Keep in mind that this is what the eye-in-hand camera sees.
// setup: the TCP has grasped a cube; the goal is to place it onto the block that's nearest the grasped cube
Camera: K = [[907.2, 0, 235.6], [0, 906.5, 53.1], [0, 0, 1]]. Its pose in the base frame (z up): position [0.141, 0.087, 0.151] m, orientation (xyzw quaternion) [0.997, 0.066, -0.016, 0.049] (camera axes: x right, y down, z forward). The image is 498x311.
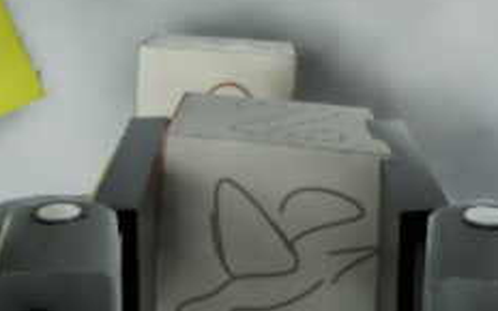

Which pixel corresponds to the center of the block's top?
[212, 127]
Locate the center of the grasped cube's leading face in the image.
[270, 187]
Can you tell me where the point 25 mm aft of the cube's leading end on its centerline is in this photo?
[269, 240]
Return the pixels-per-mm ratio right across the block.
5.3
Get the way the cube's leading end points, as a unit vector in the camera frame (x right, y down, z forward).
[0.04, -0.14, 0.99]
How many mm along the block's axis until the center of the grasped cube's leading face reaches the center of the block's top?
Can't tell exactly when looking along the axis: probably 7 to 25 mm. A side view would settle it.
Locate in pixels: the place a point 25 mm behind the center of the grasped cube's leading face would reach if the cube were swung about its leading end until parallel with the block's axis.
[270, 231]
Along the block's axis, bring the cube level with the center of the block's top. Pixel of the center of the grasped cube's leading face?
[270, 158]
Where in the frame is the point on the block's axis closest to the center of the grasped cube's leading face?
[204, 152]
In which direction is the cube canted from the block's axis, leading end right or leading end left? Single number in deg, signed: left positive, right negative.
-0.3
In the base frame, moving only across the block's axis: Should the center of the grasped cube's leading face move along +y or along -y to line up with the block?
+y
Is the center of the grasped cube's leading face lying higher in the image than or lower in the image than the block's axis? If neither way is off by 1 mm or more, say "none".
lower
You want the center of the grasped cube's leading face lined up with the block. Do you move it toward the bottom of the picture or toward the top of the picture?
up
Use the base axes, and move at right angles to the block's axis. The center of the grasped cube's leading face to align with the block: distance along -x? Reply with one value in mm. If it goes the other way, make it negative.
12
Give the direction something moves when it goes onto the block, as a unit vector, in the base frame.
[0.00, 0.00, -1.00]
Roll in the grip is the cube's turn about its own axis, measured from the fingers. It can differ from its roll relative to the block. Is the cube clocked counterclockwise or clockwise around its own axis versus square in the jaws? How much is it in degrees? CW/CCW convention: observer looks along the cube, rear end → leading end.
clockwise, 4.8°
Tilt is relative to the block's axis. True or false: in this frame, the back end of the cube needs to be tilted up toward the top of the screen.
True
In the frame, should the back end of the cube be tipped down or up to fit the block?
up
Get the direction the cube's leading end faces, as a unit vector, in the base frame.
[0.00, 0.05, -1.00]
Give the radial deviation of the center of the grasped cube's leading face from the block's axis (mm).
12 mm
